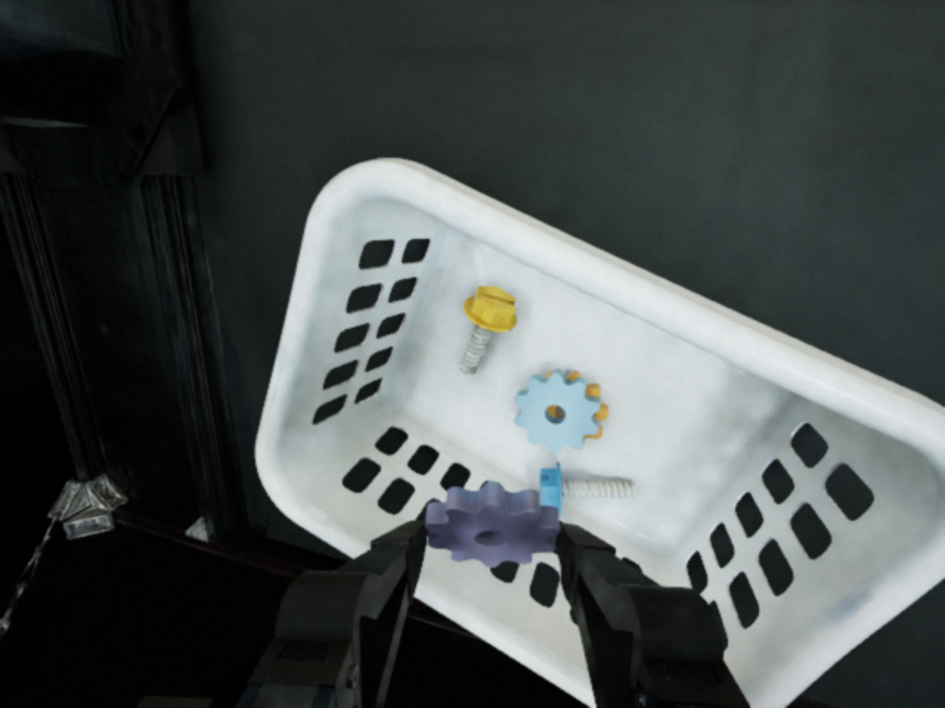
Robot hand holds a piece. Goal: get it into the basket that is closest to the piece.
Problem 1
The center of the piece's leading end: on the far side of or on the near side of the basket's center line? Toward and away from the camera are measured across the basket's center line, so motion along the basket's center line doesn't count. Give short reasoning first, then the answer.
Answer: Leading end at (492, 517), basket at (535, 475)
Gap along the axis ≈ 29.8 mm
Pushed straight in, it lands at (510, 477)
Its miss has a component of 12.2 px to the far side
Scale that way ≈ 1.81 px/mm
Offset = 12.2 / 1.81 = 6.7 mm
Answer: Far side
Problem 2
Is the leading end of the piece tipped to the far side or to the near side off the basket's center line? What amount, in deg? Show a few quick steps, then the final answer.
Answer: If it were straight, the piece would be seen about 41° from end-on
It's seen about 62° from end-on
Its rear end leans 62 - 41 = 21° to the far side, so its leading end points to the near side
Answer: Near side, 21°
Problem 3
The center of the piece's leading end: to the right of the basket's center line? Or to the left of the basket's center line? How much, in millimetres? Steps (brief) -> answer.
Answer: Leading end at (492, 517), basket at (535, 475)
Gap along the axis ≈ 29.8 mm
Pushed straight in, it lands at (510, 477)
Its miss has a component of 22.8 px left
Scale that way ≈ 2.22 px/mm
Offset = 22.8 / 2.22 = 10.3 mm
Answer: Left, 10.3 mm
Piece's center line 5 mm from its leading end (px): (492, 529)
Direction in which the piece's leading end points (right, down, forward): [0.05, -0.68, 0.73]
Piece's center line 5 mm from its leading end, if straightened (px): (488, 525)
